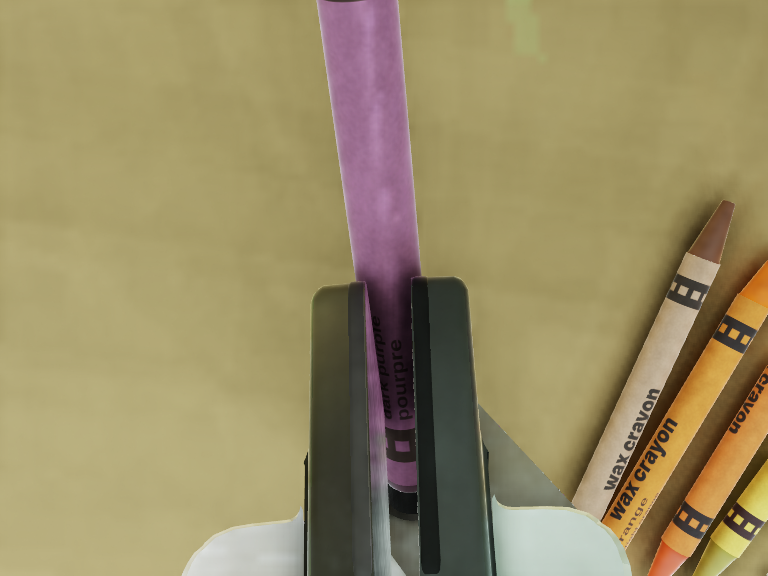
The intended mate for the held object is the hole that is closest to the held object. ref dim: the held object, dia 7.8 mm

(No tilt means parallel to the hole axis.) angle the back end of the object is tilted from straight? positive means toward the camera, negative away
-11°
